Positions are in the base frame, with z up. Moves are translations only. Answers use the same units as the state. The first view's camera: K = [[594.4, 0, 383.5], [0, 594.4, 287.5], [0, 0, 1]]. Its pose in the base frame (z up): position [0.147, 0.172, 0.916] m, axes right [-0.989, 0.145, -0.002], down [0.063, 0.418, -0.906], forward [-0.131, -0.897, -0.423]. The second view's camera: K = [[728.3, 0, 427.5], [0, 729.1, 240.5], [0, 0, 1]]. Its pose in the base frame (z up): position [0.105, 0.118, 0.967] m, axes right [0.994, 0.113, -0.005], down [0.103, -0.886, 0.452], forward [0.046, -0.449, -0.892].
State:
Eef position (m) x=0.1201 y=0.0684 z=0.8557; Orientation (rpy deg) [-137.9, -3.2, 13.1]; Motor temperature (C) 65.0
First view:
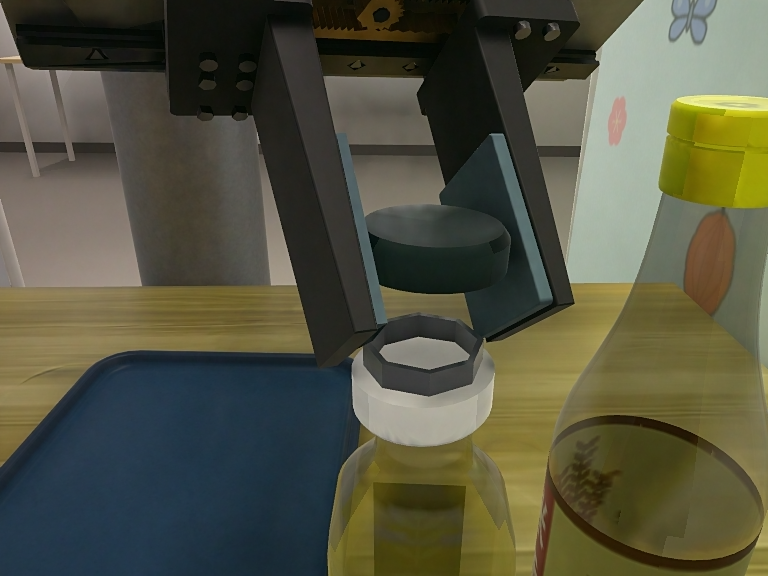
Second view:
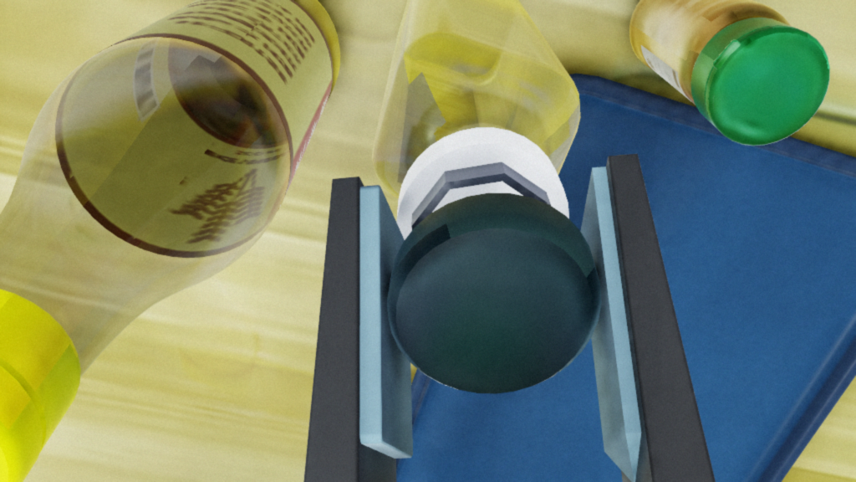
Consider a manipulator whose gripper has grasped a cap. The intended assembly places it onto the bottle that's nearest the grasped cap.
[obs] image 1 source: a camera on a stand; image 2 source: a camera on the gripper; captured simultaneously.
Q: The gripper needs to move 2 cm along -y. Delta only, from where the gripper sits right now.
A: x=0.0000 y=-0.0200 z=0.0000
